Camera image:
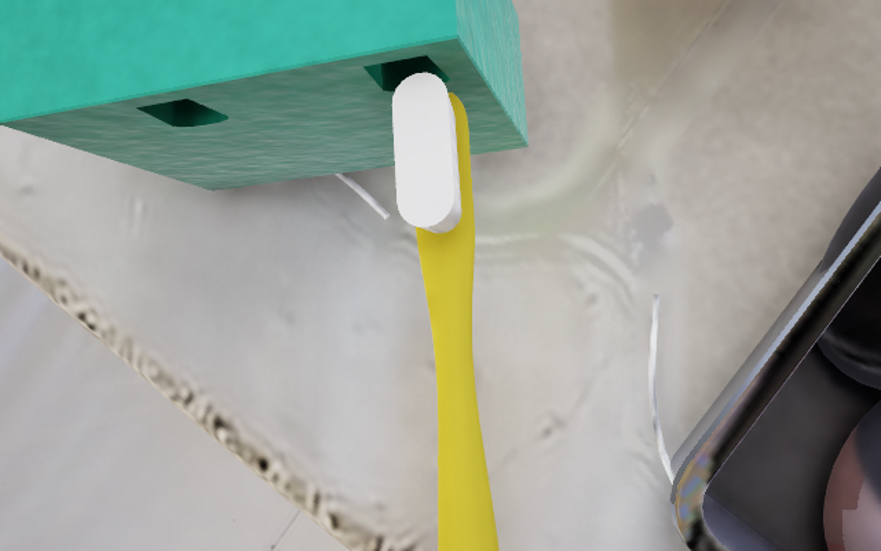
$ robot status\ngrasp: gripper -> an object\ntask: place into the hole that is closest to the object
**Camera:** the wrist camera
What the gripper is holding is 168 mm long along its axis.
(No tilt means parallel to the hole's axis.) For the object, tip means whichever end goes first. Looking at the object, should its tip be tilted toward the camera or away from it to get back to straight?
toward
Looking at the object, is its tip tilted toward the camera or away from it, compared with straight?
away
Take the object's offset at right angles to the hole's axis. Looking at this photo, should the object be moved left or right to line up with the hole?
It should be moved left.
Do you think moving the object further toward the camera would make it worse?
Yes
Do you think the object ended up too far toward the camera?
Yes
